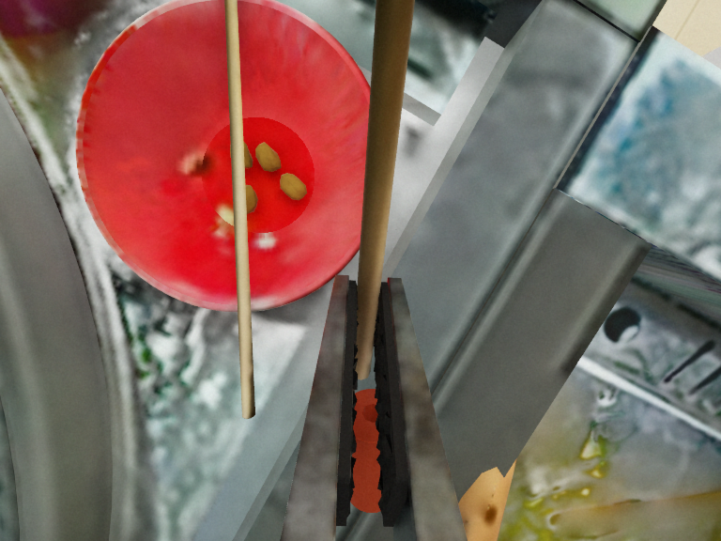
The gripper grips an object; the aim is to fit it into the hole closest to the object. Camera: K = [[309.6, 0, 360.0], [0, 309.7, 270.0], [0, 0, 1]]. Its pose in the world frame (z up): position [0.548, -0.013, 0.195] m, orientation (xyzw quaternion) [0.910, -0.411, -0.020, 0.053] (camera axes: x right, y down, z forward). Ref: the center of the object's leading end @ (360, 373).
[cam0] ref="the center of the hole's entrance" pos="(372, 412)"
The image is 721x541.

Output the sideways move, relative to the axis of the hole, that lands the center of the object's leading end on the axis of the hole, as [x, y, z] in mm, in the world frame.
[1.0, -5.0, 6.8]
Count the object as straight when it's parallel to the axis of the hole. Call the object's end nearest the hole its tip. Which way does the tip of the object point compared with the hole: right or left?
Left
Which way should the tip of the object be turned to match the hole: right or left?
Right
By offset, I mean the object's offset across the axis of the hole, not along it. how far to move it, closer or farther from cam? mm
closer, 7 mm
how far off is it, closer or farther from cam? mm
farther, 7 mm
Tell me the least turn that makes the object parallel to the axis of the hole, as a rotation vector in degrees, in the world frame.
[-8, 7, 3]
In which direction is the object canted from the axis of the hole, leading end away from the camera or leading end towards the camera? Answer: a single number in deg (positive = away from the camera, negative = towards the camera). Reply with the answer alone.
+10.7
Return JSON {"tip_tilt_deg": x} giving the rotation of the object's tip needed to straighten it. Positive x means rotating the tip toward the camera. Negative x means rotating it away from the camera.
{"tip_tilt_deg": 10.7}
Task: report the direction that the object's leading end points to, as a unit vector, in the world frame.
[-0.67, -0.53, -0.52]
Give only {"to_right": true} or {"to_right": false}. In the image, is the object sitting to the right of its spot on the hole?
{"to_right": false}
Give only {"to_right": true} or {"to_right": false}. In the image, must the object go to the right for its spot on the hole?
{"to_right": true}
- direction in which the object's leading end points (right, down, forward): [-0.05, 0.79, 0.61]
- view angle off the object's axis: 34.0°
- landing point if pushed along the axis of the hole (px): (360, 396)
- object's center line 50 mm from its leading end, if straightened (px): (361, 244)
